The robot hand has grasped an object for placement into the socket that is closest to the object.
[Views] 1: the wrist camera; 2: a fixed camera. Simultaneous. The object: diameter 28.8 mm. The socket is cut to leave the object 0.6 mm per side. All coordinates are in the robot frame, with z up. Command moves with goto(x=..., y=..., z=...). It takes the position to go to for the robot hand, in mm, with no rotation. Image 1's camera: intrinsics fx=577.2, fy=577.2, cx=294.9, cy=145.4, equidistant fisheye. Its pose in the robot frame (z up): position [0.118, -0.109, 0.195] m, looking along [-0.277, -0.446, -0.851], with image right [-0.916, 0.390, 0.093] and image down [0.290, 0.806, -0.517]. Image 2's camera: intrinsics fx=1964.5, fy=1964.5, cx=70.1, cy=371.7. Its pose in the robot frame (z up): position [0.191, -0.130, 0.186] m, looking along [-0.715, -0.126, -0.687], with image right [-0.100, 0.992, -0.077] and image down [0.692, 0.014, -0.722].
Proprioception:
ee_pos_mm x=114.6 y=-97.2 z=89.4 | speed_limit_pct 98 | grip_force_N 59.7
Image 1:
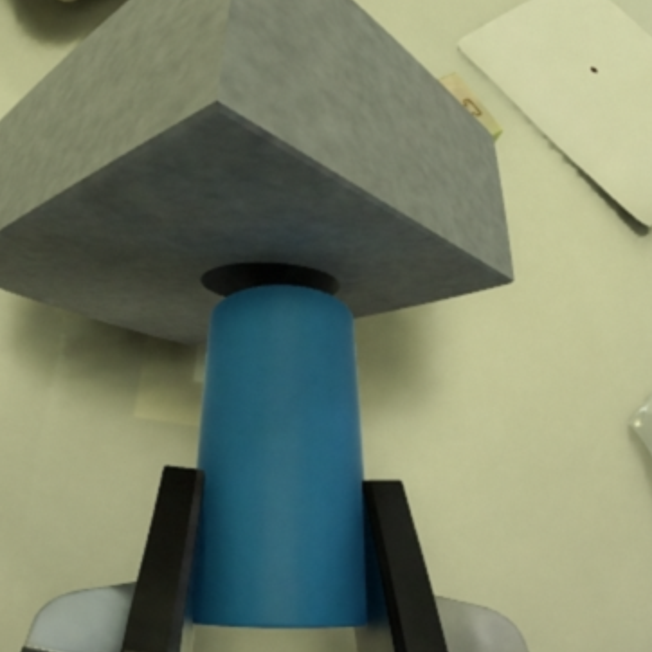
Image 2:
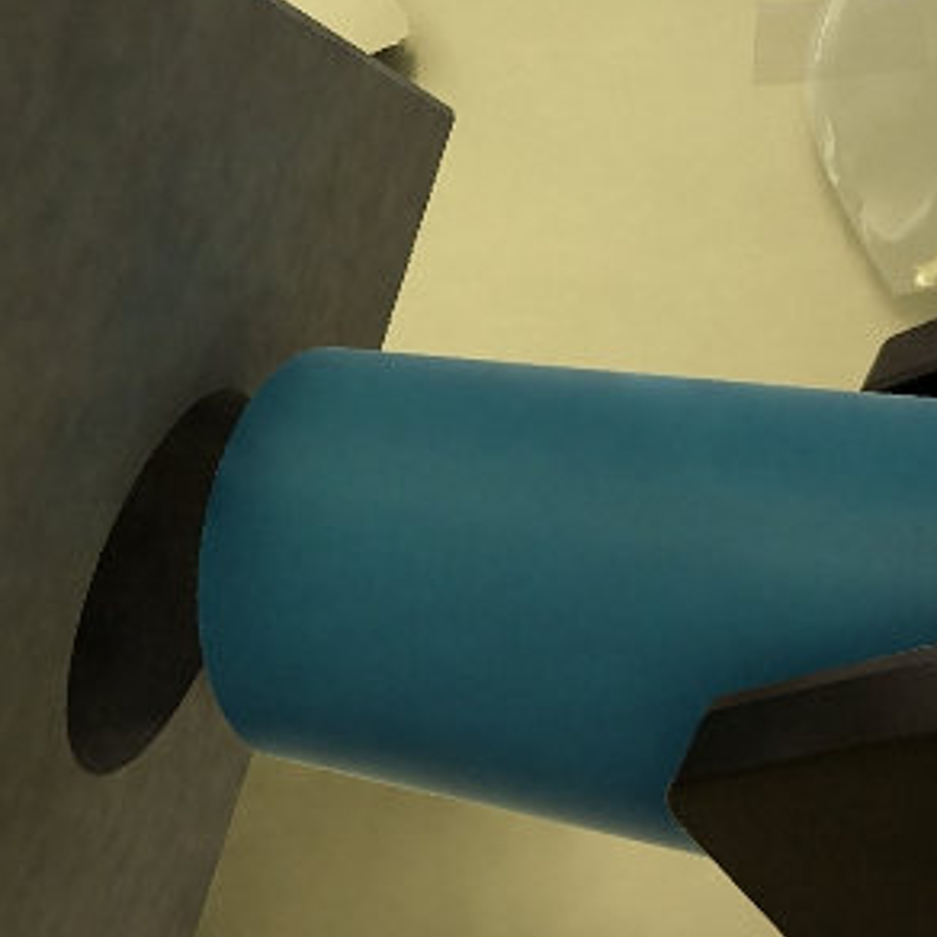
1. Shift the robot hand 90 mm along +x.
goto(x=204.6, y=-97.2, z=89.4)

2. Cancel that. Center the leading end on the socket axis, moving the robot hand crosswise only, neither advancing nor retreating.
goto(x=116.8, y=-98.2, z=83.4)
